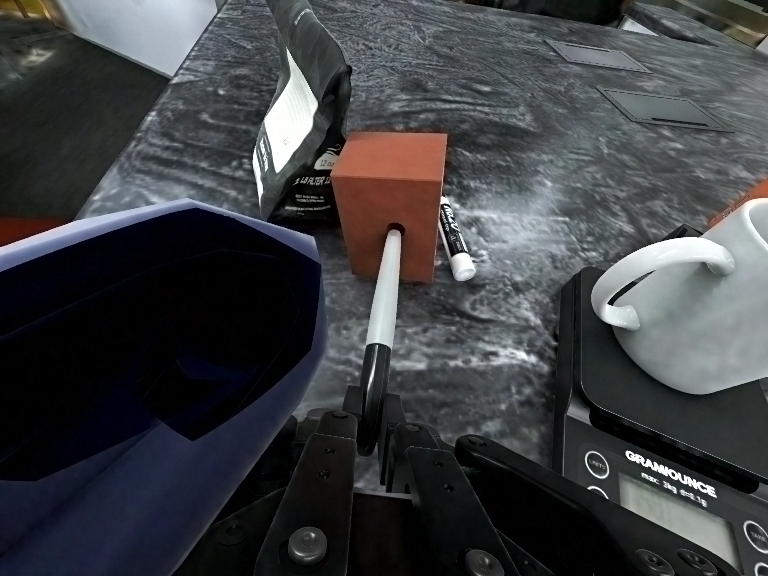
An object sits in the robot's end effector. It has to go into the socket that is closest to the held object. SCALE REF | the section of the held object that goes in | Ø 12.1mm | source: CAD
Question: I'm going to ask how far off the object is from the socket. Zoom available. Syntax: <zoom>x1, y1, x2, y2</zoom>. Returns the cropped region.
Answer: <zoom>340, 190, 440, 290</zoom>
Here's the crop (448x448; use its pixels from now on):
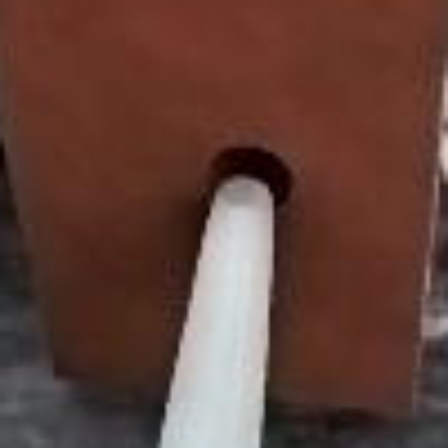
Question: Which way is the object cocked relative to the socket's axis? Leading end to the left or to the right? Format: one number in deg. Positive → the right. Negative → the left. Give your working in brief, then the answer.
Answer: Leading end at (245, 189)
30 mm back along its center line: (225, 336)
If it were straight, that would be at (211, 334)
The difference has a component of 13.5 px to the right
At about 7.17 px/mm, that's 13.5 / 7.17 = 1.9 mm
Its rear end leans asin(1.9 / 30) = 4° that way, so its leading end points to the left
Answer: -4
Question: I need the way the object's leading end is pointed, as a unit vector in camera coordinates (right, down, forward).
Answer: [0.12, -0.79, 0.60]
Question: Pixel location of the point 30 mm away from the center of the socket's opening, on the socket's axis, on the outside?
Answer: (215, 326)
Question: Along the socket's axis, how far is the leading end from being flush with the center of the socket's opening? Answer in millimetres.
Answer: 0.2 mm
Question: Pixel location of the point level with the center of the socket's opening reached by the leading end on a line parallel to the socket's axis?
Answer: (246, 188)
